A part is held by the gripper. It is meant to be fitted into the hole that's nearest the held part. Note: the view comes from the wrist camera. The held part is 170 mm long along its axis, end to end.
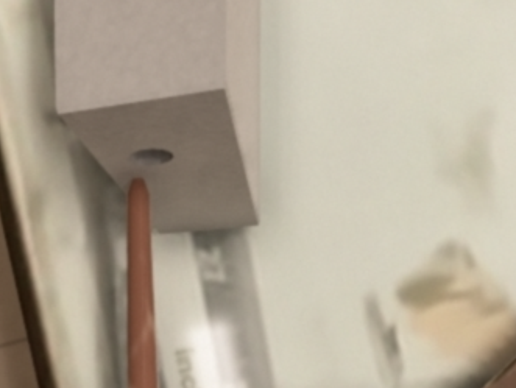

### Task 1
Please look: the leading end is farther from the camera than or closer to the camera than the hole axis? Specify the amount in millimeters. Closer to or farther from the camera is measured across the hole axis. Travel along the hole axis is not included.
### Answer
7 mm farther

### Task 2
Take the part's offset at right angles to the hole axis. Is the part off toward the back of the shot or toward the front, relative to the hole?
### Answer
Toward the back

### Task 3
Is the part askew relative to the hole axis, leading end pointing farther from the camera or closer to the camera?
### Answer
closer

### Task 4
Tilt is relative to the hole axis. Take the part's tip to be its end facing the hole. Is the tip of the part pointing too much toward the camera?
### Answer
Yes

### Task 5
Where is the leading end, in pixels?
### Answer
(137, 179)

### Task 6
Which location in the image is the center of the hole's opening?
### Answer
(150, 157)

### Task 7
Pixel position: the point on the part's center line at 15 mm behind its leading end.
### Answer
(140, 289)

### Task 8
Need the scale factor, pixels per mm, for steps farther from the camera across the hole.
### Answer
2.9

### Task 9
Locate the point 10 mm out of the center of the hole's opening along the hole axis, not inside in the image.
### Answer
(151, 236)

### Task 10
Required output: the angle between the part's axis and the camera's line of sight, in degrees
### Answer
80

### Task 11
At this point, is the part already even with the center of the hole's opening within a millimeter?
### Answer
yes

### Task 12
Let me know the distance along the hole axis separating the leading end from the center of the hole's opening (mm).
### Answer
0

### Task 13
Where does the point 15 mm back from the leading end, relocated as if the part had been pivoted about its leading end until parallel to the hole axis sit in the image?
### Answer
(138, 287)

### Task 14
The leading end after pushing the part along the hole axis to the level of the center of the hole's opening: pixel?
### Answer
(137, 177)

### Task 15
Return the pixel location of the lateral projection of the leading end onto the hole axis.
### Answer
(150, 159)
